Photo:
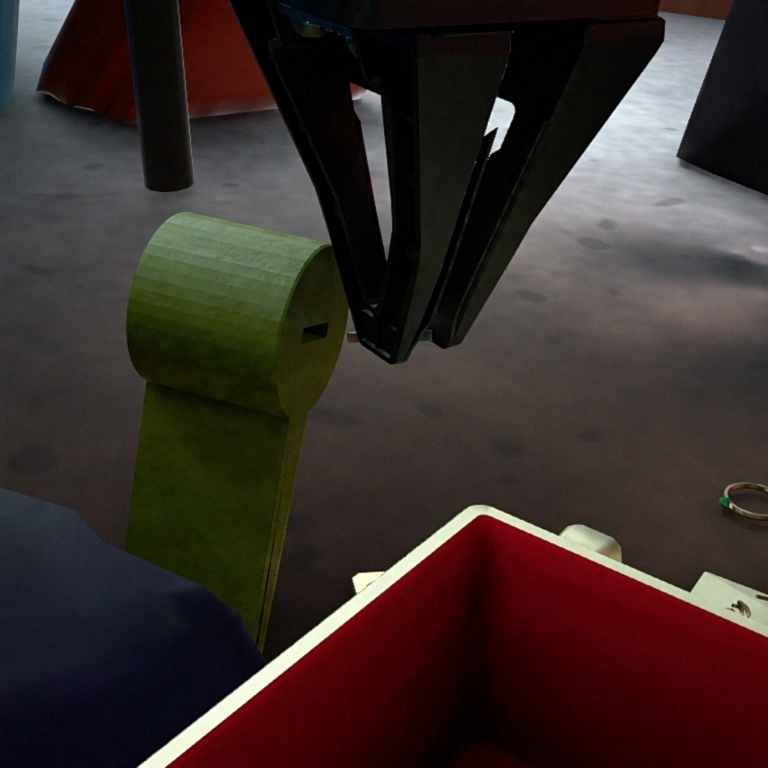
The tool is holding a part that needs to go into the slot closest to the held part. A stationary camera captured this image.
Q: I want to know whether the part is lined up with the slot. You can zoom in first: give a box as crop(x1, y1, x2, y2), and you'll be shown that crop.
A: crop(220, 220, 450, 450)
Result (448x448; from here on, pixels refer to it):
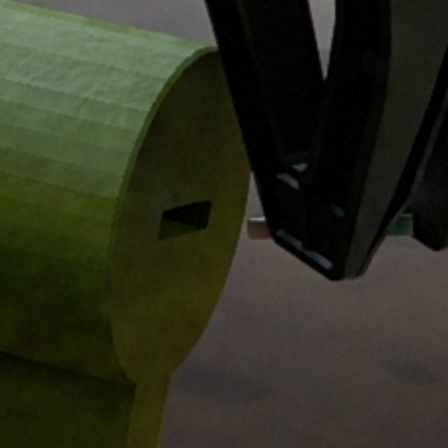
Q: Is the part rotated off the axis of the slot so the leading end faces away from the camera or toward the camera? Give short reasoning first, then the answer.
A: If it were straight, the part would be seen about 71° from end-on
It's seen about 68° from end-on
Its tail end leans 71 - 68 = 3° toward the camera, so its leading end points away from the camera
=> Away
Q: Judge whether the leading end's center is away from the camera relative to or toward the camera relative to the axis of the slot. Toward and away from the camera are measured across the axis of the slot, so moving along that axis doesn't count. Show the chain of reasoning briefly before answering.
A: Leading end at [250, 226], slot at [185, 219]
Gap along the axis ≈ 7.2 mm
Pushed straight in, it lands at [192, 212]
Its miss has a component of 5.5 px away from the camera
Scale that way ≈ 3.08 px/mm
Offset = 5.5 / 3.08 = 1.8 mm
=> Away
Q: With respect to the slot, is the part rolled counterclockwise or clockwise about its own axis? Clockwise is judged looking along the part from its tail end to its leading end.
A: Counterclockwise
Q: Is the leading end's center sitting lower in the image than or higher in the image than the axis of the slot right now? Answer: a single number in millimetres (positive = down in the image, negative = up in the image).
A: -1.0
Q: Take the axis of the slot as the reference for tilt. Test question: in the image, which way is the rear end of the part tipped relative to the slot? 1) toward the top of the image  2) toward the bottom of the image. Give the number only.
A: 1
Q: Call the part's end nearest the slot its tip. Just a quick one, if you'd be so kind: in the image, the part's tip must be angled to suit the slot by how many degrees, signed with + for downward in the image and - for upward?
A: -14°
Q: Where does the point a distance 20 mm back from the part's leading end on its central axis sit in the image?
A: [417, 222]
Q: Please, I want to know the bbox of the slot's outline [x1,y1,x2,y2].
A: [156, 198, 212, 241]
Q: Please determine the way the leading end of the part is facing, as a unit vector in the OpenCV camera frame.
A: [-0.93, 0.01, 0.36]
